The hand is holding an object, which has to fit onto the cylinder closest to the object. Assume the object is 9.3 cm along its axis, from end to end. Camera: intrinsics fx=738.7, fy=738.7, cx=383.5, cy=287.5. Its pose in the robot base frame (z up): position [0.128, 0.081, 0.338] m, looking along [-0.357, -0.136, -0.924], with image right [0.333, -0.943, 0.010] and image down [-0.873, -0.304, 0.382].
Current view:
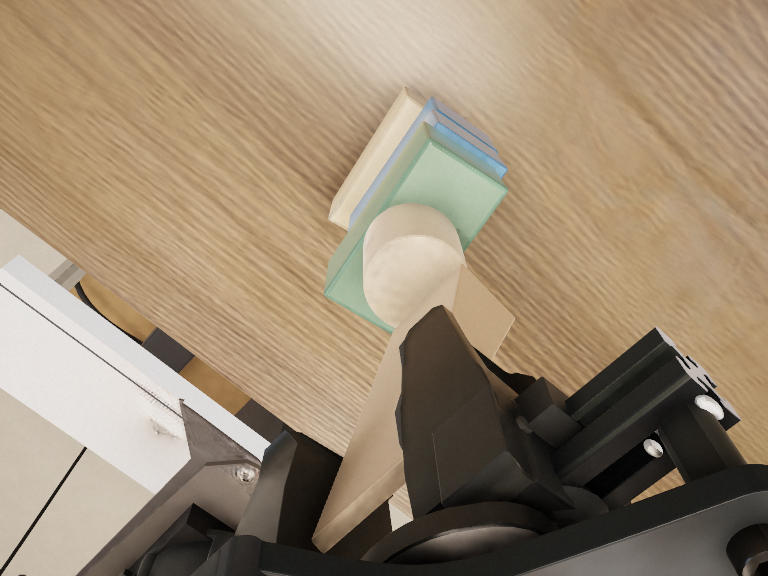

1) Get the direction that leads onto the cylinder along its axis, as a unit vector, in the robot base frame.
[0.00, 0.00, -1.00]
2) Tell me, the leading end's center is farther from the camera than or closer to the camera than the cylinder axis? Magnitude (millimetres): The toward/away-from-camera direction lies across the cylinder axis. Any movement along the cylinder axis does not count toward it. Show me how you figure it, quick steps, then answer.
Leading end at (451, 321), cylinder at (416, 285)
Gap along the axis ≈ 5.9 mm
Pushed straight on, it lands at (449, 312)
Its miss has a component of 32.3 px farther from the camera
Scale that way ≈ 3.31 px/mm
Offset = 32.3 / 3.31 = 9.8 mm
=> 9.8 mm farther
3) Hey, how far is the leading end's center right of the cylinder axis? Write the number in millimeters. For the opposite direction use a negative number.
7.6
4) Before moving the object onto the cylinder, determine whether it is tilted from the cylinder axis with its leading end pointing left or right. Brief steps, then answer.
Leading end at (451, 321)
50 mm back along its center line: (416, 389)
If it were straight, that would be at (474, 422)
The difference has a component of 50.7 px left
At about 4.8 px/mm, that's 50.7 / 4.8 = 10.6 mm
Its rear end leans asin(10.6 / 50) = 12° that way, so its leading end points right
=> Right
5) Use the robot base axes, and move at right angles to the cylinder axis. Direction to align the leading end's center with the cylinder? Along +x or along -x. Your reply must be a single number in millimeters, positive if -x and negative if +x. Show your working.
Move right ≈ -7.6 mm, along [0.50, -0.86, 0.00]
Move farther from the camera ≈ -9.8 mm, along [-0.86, -0.50, 0.00]
x: -7.6 × 0.5 + -9.8 × -0.86 = 4.6 mm
=> -4.6
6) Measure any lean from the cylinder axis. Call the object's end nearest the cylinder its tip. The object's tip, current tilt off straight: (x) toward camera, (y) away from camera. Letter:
y
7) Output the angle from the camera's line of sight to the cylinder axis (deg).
22
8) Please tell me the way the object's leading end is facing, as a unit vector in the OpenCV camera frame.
[0.23, -0.24, 0.94]
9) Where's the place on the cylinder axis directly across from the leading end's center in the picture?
(417, 293)
